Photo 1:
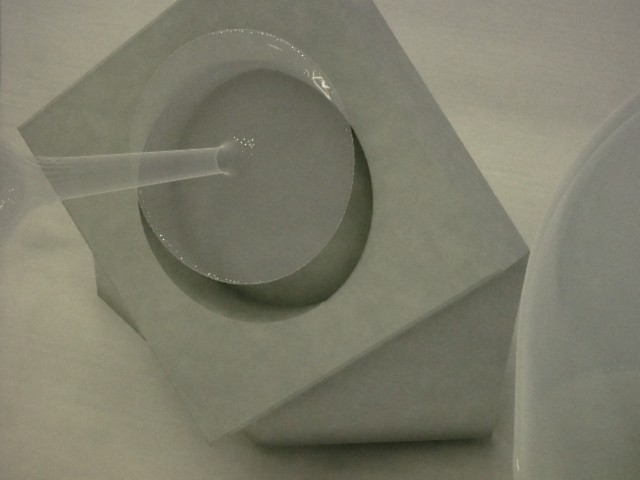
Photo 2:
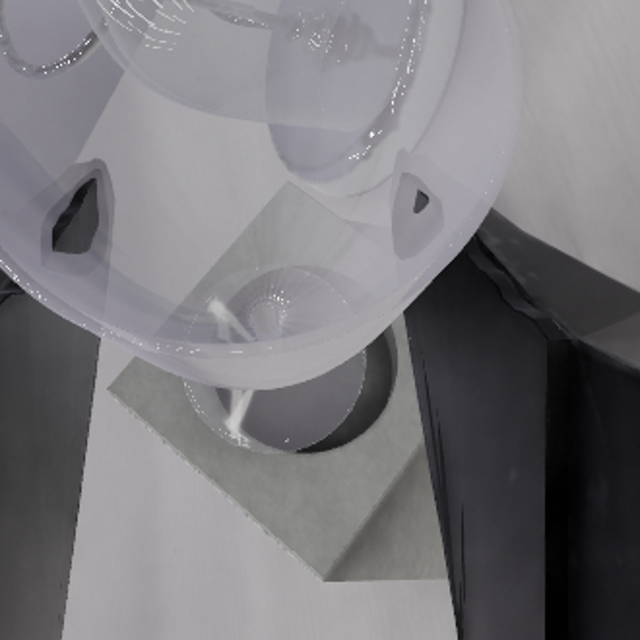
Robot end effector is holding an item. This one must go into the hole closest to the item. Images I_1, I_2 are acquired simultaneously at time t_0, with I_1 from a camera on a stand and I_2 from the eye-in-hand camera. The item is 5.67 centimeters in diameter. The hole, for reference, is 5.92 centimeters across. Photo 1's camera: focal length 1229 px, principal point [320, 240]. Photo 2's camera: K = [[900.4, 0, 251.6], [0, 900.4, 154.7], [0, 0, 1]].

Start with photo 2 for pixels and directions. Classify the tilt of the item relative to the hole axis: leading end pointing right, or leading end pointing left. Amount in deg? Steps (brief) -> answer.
Leading end at [272, 356]
50 mm back along its center line: [268, 329]
If it were straight, that would be at [267, 312]
The difference has a component of 0.6 px right
At about 3.91 px/mm, that's 0.6 / 3.91 = 0.2 mm
Its rear end leans asin(0.2 / 50) = 0° that way
Answer: 0°
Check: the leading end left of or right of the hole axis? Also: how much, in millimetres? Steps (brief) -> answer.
Leading end at [272, 356], hole at [303, 355]
Gap along the axis ≈ 8.1 mm
Pushed straight in, it lands at [273, 361]
Its miss has a component of 30.1 px left
Scale that way ≈ 3.18 px/mm
Offset = 30.1 / 3.18 = 9.5 mm
Answer: 9.5 mm left
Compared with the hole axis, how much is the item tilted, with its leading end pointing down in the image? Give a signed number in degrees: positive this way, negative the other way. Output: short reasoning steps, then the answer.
Leading end at [272, 356]
50 mm back along its center line: [268, 329]
If it were straight, that would be at [267, 312]
The difference has a component of 16.8 px down in the image
At about 3.85 px/mm, that's 16.8 / 3.85 = 4.4 mm
Its rear end leans asin(4.4 / 50) = 5° that way, so its leading end points up in the image
Answer: -5
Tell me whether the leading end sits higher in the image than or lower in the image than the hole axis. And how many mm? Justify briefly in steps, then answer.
Leading end at [272, 356], hole at [303, 355]
Gap along the axis ≈ 8.1 mm
Pushed straight in, it lands at [273, 361]
Its miss has a component of 6.3 px down in the image
Scale that way ≈ 3.18 px/mm
Offset = 6.3 / 3.18 = 2.0 mm
Answer: 2.0 mm lower
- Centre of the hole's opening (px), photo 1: [250, 196]
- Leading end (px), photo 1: [239, 158]
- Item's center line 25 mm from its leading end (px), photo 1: [179, 164]
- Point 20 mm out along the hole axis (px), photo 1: [213, 207]
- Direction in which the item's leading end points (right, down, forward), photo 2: [0.04, 0.35, 0.94]
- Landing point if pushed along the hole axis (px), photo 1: [253, 155]
